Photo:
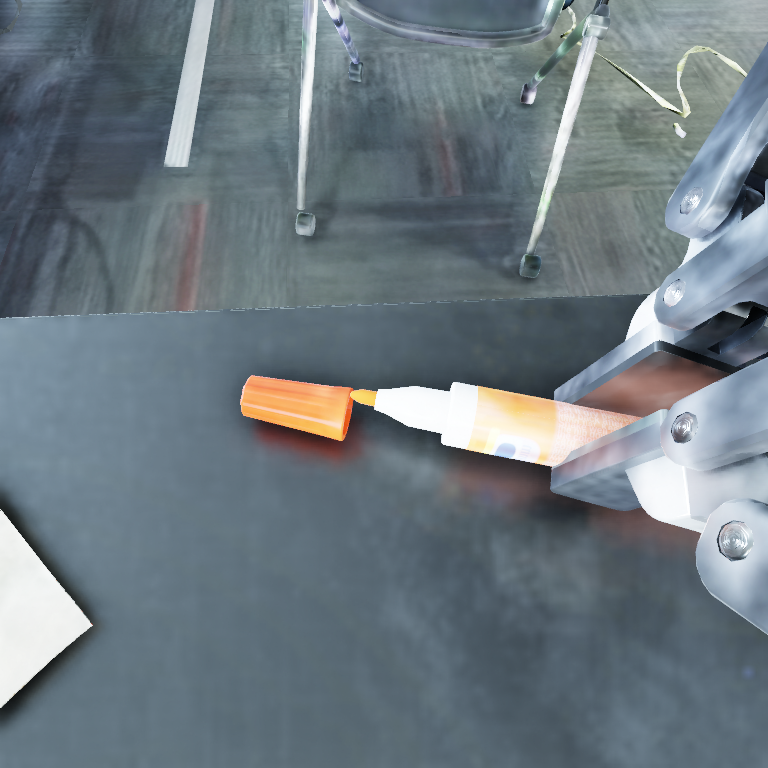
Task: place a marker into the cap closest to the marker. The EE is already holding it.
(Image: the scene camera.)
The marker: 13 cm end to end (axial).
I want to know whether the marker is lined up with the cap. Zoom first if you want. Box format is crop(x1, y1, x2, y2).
crop(310, 320, 450, 460)
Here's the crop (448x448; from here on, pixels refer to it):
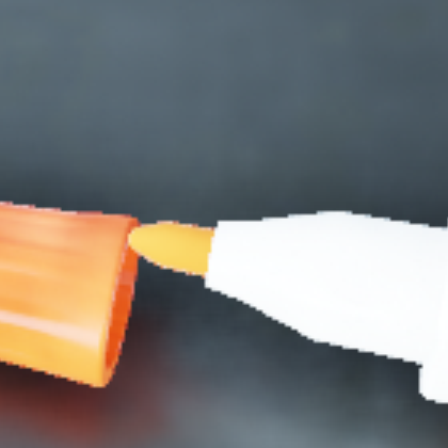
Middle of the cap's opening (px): x=121, y=302
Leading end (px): x=126, y=236
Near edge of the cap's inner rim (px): x=113, y=302
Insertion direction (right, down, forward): [-0.98, -0.19, 0.06]
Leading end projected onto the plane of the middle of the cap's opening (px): x=125, y=236
